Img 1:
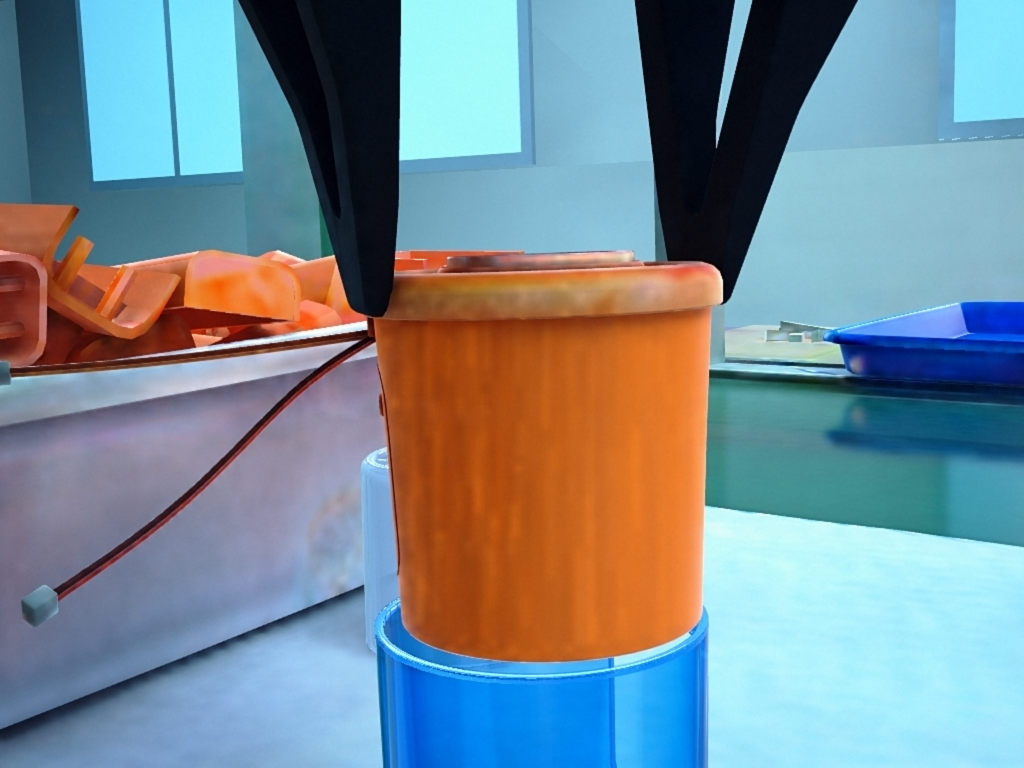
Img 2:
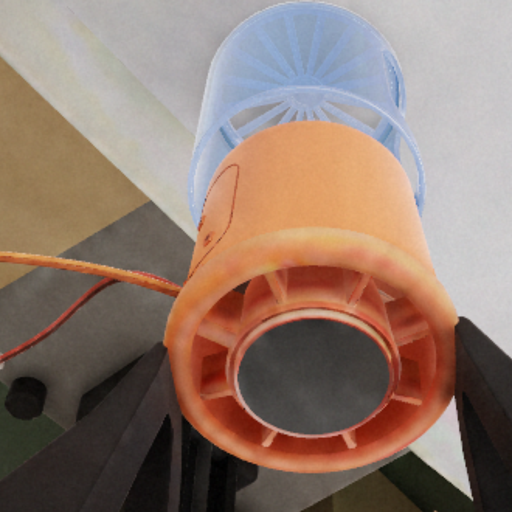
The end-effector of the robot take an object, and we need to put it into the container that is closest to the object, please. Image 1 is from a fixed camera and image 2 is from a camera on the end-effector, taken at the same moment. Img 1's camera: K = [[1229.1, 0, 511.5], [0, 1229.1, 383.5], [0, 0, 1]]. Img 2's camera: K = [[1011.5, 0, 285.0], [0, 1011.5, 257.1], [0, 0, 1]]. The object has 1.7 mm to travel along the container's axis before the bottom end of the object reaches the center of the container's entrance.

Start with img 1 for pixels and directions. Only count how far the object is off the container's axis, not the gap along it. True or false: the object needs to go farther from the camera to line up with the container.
True

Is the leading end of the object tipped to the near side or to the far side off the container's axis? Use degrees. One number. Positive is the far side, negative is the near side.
-1

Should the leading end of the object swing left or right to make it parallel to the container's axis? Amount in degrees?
0°

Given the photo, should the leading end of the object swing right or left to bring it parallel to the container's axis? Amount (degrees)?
0°

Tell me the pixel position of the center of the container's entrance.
[540, 615]

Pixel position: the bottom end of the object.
[551, 613]

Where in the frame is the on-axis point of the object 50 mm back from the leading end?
[541, 311]

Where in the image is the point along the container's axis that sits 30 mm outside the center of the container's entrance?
[535, 440]

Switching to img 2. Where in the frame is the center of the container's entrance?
[306, 195]

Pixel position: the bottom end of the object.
[309, 214]

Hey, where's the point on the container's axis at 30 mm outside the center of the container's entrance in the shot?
[307, 270]

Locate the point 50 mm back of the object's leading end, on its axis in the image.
[312, 349]

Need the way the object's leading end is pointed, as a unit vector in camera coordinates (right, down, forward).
[0.01, -0.56, 0.83]

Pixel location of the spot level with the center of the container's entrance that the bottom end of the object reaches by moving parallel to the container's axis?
[309, 210]

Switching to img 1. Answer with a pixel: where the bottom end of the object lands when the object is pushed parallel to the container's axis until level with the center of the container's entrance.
[551, 622]

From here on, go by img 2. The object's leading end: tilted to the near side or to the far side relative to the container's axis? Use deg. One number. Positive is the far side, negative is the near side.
1

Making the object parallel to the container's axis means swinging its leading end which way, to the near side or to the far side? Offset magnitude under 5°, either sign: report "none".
none
